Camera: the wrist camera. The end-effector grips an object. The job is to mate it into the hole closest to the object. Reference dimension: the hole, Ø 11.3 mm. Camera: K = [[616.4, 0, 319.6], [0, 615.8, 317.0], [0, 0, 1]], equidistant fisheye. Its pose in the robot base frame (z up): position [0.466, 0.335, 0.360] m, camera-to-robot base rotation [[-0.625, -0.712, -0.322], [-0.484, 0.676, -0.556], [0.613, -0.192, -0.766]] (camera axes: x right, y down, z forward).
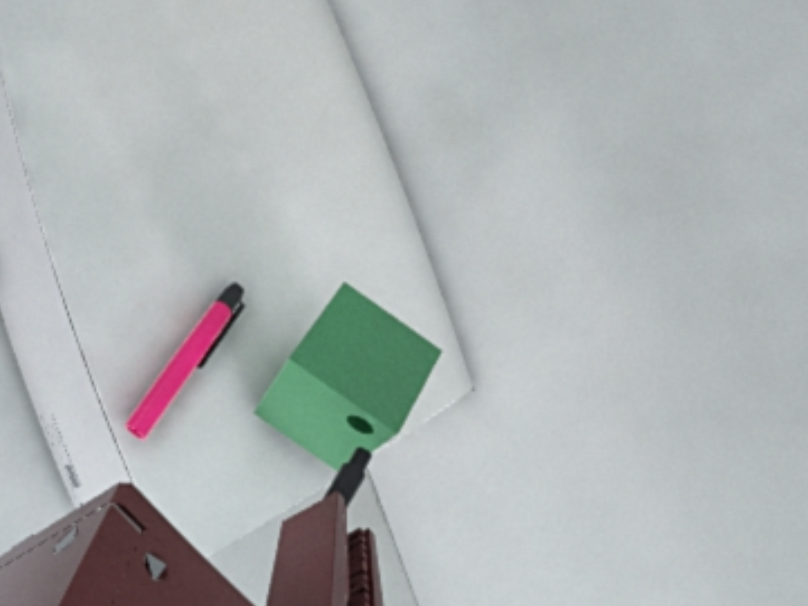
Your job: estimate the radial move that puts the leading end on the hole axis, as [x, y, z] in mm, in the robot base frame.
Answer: [5.5, 0.0, -3.4]

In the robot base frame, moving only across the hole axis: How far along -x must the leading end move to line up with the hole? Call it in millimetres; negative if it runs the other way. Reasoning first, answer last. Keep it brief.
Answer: Move right ≈ -6.4 mm, along [-0.83, 0.00, 0.55]
Move farther from the camera ≈ -0.3 mm, along [-0.55, 0.00, -0.83]
x: -6.4 × -0.83 + -0.3 × -0.55 = 5.5 mm
Answer: -5.5

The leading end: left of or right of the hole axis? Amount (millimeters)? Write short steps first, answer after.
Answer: Leading end at (363, 453), hole at (360, 424)
Gap along the axis ≈ 9.2 mm
Pushed straight in, it lands at (375, 433)
Its miss has a component of 17.4 px right
Scale that way ≈ 2.7 px/mm
Offset = 17.4 / 2.7 = 6.4 mm
Answer: right, 6.4 mm

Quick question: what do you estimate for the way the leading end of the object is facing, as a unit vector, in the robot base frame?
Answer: [-0.07, -0.99, -0.11]

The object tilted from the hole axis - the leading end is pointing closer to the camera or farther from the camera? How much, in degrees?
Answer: farther, 8°
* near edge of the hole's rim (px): (363, 418)
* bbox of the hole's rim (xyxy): [346, 415, 373, 434]
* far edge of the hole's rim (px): (356, 431)
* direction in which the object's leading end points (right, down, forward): [0.46, -0.60, 0.66]
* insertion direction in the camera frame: [0.48, -0.68, 0.56]
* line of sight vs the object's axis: 57°
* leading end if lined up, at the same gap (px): (348, 444)
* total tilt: 8°
